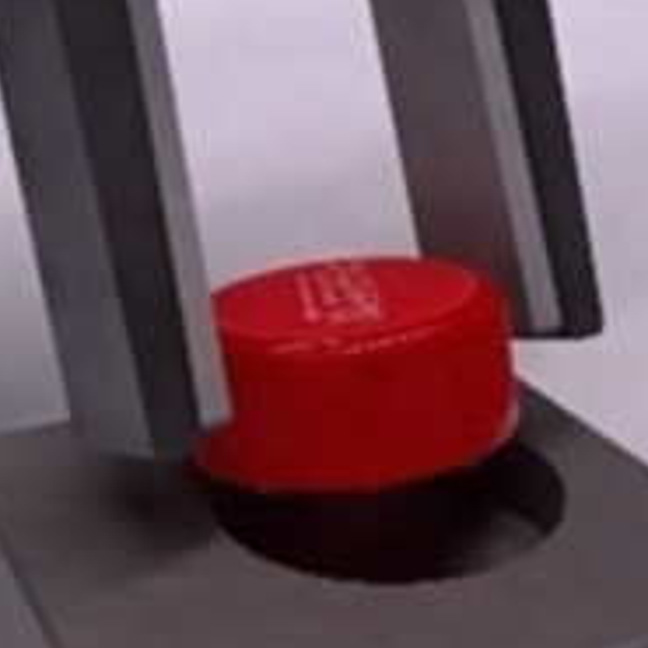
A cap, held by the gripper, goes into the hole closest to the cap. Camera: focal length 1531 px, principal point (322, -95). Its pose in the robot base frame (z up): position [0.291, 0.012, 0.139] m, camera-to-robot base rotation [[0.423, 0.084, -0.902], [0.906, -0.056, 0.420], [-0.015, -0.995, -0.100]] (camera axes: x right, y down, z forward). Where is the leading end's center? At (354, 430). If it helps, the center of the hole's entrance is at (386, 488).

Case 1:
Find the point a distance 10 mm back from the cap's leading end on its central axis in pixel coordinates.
(343, 321)
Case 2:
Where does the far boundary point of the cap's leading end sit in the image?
(355, 376)
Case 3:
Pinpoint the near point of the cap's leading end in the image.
(351, 496)
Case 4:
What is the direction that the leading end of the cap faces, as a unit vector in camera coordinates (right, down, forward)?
[0.10, 0.99, 0.02]
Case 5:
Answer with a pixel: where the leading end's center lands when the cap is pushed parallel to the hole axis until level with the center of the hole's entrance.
(354, 471)
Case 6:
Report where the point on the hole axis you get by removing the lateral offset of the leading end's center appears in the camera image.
(386, 446)
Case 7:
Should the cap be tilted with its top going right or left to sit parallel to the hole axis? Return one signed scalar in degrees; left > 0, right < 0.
-5
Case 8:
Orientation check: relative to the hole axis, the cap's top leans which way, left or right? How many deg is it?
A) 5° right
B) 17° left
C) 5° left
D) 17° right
C
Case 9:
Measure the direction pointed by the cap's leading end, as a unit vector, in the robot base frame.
[0.11, 0.04, -0.99]
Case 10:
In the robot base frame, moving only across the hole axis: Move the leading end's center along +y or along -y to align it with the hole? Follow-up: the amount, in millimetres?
1.1 mm +y
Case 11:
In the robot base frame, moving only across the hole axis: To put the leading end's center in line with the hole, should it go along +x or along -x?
+x
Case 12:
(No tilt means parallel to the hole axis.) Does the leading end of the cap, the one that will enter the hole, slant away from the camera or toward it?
toward
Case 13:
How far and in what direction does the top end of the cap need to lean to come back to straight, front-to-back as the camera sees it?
5° toward the camera
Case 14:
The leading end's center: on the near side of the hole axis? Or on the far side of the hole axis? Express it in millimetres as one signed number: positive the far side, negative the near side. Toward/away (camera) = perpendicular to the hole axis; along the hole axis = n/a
3.3
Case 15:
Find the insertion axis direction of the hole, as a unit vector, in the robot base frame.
[0.00, 0.00, -1.00]
